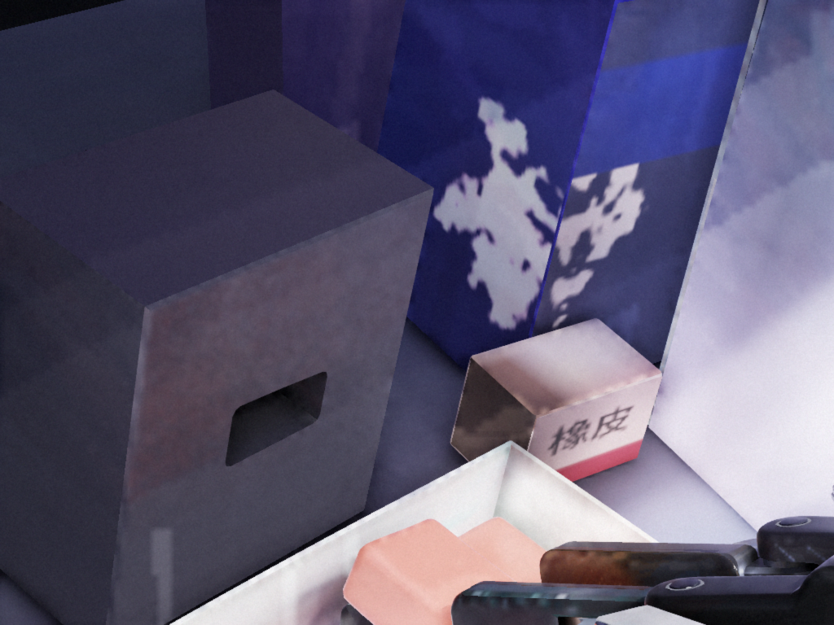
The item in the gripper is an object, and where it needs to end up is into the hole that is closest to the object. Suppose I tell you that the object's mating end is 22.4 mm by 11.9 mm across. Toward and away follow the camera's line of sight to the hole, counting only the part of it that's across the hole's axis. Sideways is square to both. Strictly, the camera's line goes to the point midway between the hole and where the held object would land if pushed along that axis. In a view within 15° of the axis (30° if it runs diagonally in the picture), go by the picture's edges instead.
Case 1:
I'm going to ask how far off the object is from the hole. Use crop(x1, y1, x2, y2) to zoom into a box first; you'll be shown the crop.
crop(40, 165, 500, 625)
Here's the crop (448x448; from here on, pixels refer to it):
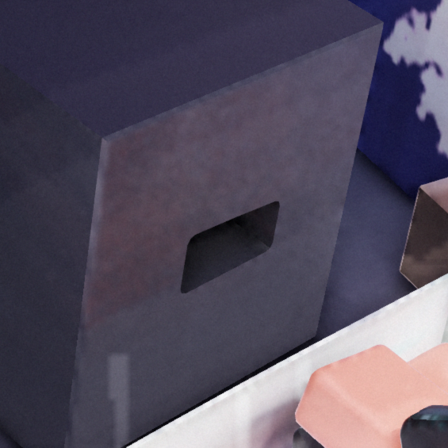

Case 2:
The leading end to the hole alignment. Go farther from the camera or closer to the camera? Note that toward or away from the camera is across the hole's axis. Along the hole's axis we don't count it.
closer

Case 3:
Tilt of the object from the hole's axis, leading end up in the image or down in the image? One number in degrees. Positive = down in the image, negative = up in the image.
-1

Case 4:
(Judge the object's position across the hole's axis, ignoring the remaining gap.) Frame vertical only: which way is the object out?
Toward the bottom

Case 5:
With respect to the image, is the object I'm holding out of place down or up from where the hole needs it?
down

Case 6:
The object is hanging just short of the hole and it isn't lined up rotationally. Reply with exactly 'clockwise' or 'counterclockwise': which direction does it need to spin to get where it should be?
counterclockwise

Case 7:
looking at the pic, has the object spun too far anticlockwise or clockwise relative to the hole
clockwise

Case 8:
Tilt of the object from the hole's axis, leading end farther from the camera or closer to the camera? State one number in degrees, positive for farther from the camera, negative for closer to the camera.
-4

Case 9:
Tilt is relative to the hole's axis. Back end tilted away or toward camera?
away

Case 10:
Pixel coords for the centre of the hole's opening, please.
(231, 244)

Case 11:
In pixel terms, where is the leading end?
(337, 376)

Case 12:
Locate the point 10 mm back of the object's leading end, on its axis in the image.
(379, 409)

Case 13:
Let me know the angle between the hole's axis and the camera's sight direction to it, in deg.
60

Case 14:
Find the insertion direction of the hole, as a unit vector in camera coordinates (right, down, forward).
[-0.73, -0.48, 0.48]

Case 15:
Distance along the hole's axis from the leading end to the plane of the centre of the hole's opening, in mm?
31 mm

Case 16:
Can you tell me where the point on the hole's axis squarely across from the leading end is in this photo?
(354, 334)

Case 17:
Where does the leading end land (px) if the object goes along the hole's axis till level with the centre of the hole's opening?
(215, 284)
